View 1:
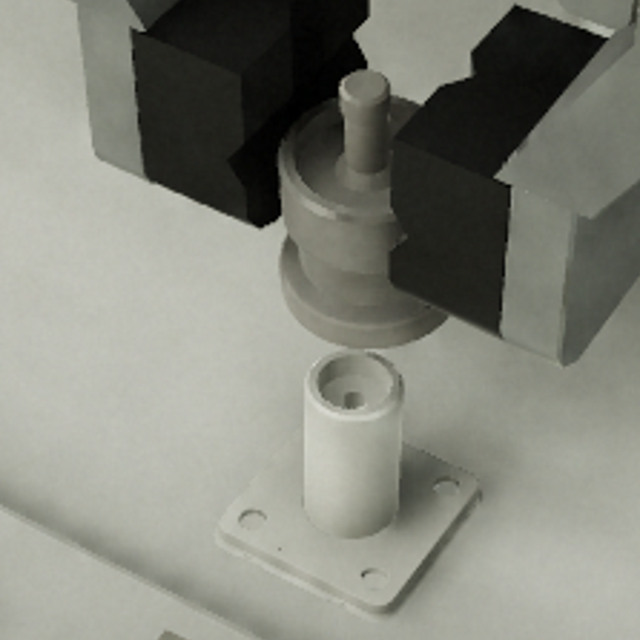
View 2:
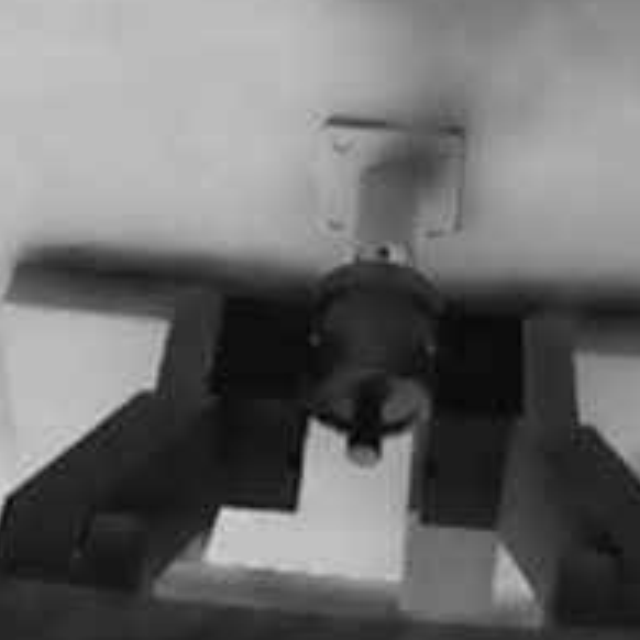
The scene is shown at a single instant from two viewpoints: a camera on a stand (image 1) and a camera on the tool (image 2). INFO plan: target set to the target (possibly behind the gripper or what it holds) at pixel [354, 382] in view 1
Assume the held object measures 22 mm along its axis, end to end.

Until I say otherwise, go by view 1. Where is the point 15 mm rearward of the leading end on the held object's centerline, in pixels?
(367, 151)

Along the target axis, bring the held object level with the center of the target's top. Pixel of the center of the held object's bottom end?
(369, 365)

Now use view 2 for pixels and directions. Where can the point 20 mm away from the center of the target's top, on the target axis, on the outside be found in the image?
(367, 380)

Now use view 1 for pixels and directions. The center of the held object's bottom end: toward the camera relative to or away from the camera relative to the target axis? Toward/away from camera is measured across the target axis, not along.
Away

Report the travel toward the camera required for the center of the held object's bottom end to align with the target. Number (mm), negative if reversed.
+2

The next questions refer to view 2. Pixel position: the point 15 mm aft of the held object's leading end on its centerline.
(367, 406)

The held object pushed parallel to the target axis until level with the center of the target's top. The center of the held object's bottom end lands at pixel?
(383, 248)

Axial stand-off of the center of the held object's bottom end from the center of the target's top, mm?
10 mm

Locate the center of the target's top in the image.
(380, 263)

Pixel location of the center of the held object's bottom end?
(377, 301)

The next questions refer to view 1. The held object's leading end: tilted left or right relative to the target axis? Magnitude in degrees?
2.8° right

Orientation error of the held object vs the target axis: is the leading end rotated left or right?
Right

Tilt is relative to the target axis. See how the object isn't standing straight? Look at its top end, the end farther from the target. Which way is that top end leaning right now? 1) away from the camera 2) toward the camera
2

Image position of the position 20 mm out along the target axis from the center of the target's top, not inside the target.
(359, 198)

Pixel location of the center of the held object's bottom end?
(372, 281)
